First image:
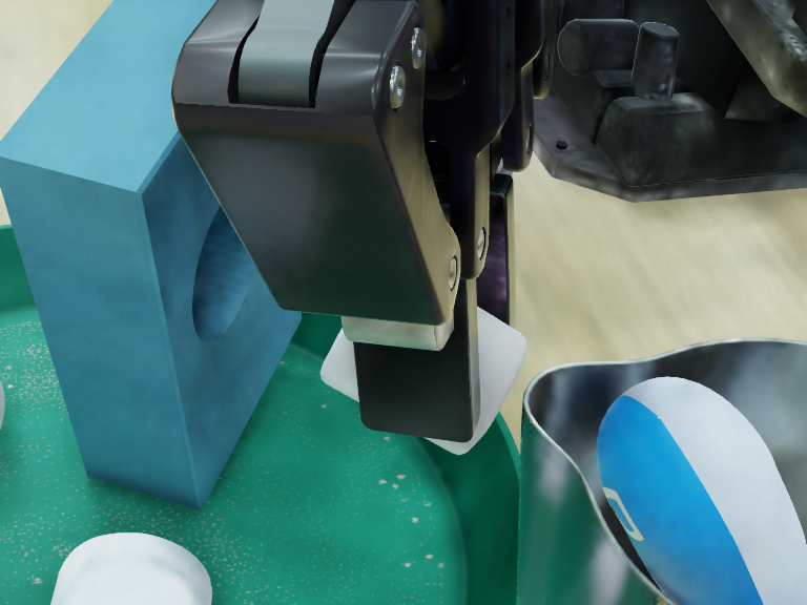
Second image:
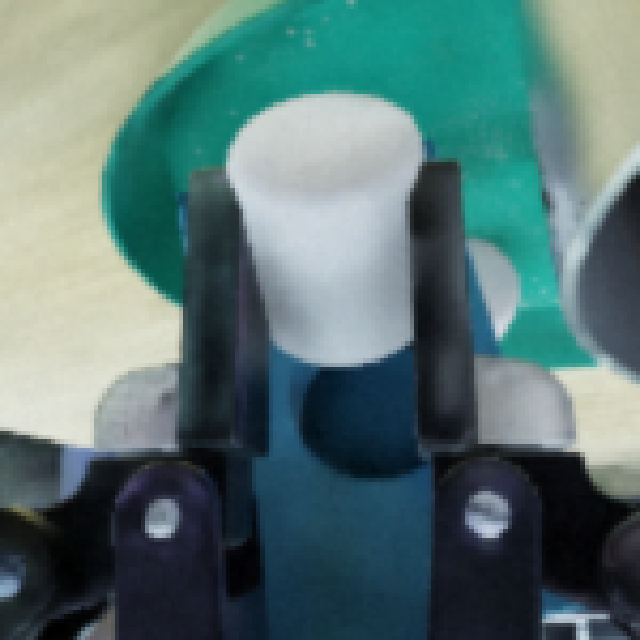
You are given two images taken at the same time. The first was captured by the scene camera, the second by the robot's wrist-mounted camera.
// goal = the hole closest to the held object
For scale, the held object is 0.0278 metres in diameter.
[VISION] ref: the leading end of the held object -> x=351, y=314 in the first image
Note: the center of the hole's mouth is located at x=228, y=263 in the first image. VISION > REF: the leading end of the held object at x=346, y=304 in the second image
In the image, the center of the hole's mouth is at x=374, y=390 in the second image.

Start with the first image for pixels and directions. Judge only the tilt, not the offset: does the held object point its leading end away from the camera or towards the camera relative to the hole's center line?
Towards

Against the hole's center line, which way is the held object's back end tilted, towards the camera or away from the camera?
Away

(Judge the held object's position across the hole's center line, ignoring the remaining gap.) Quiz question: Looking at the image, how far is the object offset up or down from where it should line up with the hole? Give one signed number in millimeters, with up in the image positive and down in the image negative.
-3.3 mm

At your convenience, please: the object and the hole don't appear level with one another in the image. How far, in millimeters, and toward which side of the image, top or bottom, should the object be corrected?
Toward the top, 3.3 mm

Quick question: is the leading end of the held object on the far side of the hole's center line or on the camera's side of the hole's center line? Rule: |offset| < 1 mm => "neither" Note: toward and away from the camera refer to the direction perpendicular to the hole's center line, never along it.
Far side

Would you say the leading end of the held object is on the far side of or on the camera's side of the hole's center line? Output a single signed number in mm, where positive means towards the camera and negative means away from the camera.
-7.6

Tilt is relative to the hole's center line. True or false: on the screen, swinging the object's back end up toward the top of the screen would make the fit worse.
False
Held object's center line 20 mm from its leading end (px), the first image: x=440, y=366
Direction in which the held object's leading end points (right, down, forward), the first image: [-0.86, -0.50, -0.06]
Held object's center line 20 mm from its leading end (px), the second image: x=333, y=209
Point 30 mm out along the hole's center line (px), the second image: x=369, y=334
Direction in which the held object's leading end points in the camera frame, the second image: [0.10, 0.76, 0.64]
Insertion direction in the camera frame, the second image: [0.06, 0.47, 0.88]
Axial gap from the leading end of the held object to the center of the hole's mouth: 24.2 mm
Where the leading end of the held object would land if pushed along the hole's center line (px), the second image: x=353, y=352
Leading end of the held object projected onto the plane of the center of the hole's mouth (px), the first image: x=236, y=283
